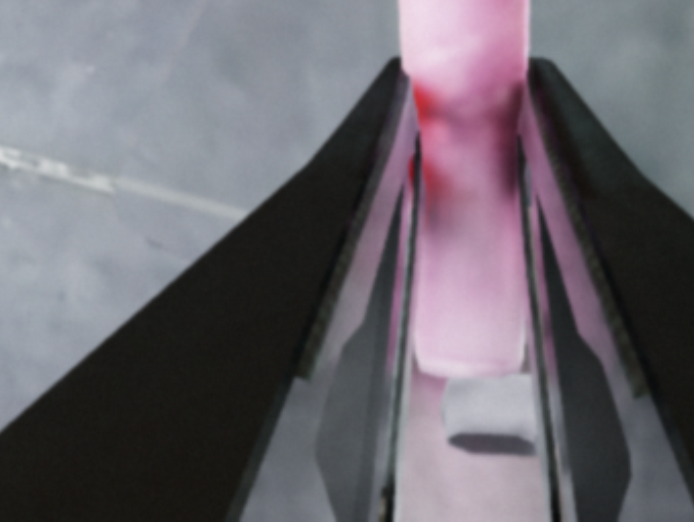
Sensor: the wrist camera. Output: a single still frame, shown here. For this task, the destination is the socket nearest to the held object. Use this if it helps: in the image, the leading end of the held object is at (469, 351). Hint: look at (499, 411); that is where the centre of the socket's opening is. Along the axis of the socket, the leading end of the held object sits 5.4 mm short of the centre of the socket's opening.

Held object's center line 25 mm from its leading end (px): (467, 246)
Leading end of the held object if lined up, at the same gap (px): (502, 398)
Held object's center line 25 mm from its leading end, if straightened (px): (476, 277)
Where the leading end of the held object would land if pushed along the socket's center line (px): (468, 365)

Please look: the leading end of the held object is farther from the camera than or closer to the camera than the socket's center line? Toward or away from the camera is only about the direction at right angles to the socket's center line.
Farther

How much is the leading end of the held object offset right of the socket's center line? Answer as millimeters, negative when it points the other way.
-7.0

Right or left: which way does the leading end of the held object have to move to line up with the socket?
Right

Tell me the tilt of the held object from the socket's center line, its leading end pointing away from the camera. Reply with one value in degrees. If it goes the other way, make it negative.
-12.7

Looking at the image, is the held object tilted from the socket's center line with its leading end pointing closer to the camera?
Yes
